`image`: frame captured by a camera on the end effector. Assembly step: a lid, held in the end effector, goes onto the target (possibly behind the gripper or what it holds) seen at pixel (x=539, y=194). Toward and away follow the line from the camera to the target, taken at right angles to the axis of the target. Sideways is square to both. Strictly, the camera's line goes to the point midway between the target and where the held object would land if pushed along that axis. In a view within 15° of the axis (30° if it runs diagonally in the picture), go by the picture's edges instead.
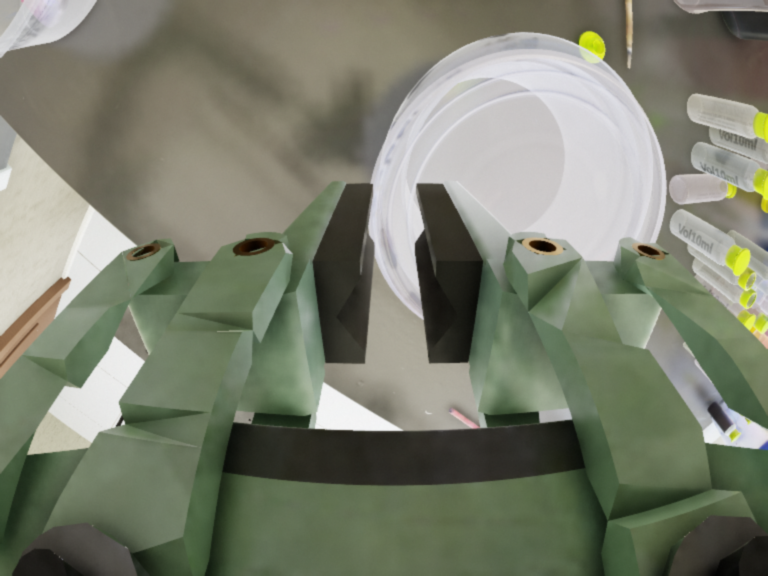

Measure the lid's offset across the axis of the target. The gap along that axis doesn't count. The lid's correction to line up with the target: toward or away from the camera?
Away
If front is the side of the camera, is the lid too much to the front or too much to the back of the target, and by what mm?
Too much to the front, 2.2 mm.
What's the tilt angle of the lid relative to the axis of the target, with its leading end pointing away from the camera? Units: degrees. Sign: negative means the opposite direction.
1.3
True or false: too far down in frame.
True
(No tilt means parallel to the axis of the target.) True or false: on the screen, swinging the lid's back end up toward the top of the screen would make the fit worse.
False
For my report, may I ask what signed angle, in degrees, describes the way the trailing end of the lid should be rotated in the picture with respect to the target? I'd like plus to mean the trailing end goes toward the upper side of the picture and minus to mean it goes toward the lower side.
+6.4°
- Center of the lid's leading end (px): [533, 218]
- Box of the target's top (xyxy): [379, 33, 654, 324]
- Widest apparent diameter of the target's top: 297 px
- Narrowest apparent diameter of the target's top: 267 px
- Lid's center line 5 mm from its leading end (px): [538, 225]
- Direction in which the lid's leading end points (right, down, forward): [0.00, -0.58, 0.82]
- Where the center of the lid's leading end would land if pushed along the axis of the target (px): [522, 209]
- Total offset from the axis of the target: 7.8 mm
